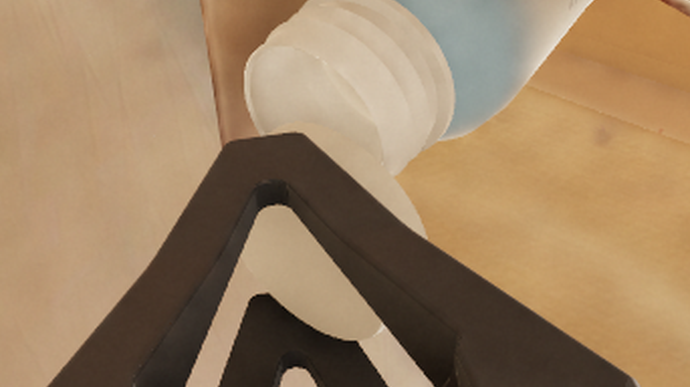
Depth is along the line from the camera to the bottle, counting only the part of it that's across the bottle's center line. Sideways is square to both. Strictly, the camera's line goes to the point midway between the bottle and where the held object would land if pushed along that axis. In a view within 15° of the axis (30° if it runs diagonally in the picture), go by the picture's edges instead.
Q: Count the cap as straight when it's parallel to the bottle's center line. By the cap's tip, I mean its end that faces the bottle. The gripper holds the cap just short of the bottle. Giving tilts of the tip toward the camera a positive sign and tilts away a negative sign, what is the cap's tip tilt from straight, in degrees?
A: +2°

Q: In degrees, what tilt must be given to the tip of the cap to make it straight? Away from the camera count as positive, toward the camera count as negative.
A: +2°

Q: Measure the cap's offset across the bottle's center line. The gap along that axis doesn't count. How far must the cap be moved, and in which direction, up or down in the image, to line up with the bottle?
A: 16.3 mm up

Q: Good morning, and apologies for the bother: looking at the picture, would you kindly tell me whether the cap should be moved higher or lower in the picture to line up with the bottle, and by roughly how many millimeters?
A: Higher, by 16.3 mm
